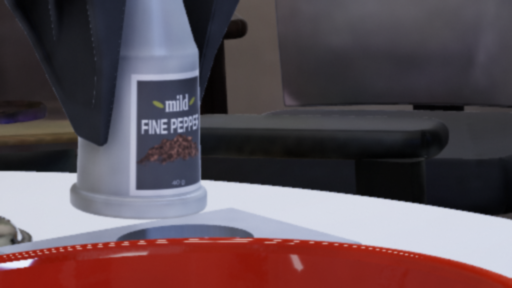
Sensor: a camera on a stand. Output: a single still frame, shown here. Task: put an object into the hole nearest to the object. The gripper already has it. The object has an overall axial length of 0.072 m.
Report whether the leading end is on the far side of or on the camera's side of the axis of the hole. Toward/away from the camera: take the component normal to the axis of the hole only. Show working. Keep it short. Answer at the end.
Leading end at (138, 205), hole at (184, 239)
Gap along the axis ≈ 14.7 mm
Pushed straight in, it lands at (140, 248)
Its miss has a component of 7.4 px towards the camera
Scale that way ≈ 0.66 px/mm
Offset = 7.4 / 0.66 = 11.2 mm
=> Camera's side
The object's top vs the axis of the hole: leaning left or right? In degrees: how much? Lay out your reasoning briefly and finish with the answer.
Leading end at (138, 205)
50 mm back along its center line: (141, 56)
If it were straight, that would be at (131, 56)
The difference has a component of 10.2 px right
At about 3.06 px/mm, that's 10.2 / 3.06 = 3.3 mm
Its top leans asin(3.3 / 50) = 4° that way, so its leading end points left
=> Right, 4°
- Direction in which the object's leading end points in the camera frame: [-0.03, 0.99, 0.17]
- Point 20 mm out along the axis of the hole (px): (182, 181)
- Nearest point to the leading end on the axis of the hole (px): (183, 197)
